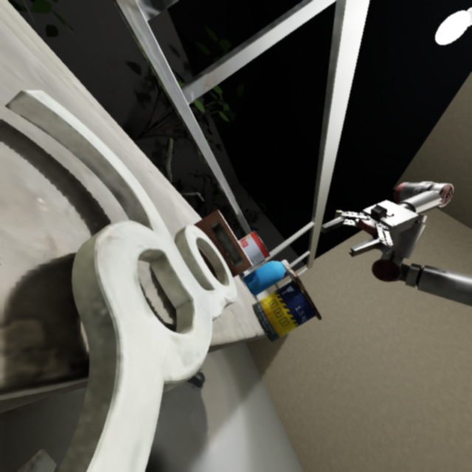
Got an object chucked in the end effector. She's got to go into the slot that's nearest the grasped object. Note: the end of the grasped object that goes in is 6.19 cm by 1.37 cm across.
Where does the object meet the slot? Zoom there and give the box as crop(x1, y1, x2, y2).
crop(10, 100, 300, 390)
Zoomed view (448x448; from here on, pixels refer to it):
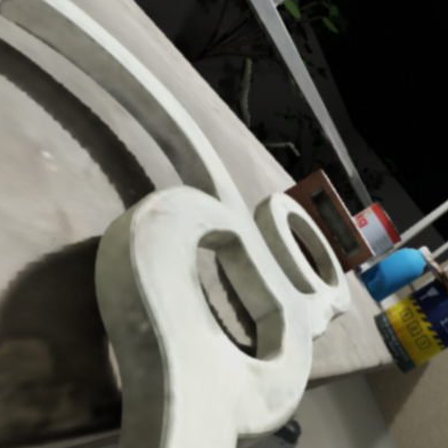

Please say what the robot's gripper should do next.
Swing the object's tail end 10° up in the image, pivoting on its leading end. Move the object 13.2 mm right and 16.7 mm up in the image. Then slide it straight in.
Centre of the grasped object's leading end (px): (317, 239)
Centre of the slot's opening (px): (334, 221)
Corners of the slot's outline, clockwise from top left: (310, 197), (323, 189), (358, 246), (344, 255)
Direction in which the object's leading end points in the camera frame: [0.11, -0.05, 0.99]

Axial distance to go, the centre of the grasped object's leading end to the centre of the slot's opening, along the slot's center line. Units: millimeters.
Unclear from nearly end-on: about 0 to 26 mm. A side view would settle it.
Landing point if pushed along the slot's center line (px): (320, 239)
